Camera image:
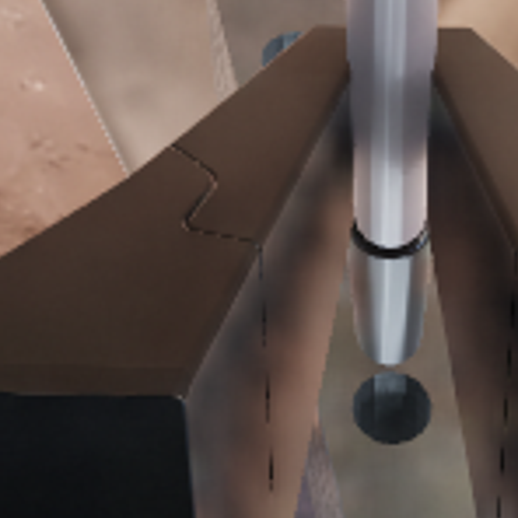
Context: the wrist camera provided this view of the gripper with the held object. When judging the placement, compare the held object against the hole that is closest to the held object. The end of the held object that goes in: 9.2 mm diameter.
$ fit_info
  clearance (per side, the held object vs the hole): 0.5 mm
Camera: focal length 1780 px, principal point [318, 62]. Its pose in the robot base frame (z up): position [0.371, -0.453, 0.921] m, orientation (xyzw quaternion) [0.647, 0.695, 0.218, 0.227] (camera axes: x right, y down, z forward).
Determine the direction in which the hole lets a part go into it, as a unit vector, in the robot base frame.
[0.96, 0.06, -0.26]
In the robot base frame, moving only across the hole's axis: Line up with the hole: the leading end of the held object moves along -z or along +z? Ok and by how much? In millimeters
+z, 5.6 mm
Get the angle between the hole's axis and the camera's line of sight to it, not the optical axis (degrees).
27°
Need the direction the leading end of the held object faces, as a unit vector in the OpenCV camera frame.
[0.03, 0.44, 0.90]
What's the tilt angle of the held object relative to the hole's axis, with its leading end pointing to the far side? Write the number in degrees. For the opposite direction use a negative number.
+13
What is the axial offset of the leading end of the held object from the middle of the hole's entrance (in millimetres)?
8.3 mm
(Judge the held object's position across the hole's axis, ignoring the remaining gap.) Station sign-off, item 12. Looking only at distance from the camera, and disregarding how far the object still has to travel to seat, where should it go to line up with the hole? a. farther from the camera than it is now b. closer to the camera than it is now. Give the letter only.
b
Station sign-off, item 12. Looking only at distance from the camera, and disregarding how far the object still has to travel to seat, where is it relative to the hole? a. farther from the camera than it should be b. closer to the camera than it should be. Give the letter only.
a
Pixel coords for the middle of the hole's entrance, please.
[391, 407]
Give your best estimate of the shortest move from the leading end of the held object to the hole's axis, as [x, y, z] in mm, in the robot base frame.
[1.4, 0.6, 5.6]
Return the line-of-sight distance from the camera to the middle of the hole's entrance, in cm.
23.4 cm
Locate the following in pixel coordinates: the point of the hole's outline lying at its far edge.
[393, 371]
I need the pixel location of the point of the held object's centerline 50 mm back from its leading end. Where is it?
[390, 191]
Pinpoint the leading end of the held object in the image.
[389, 336]
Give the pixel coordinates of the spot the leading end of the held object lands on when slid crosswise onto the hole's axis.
[393, 376]
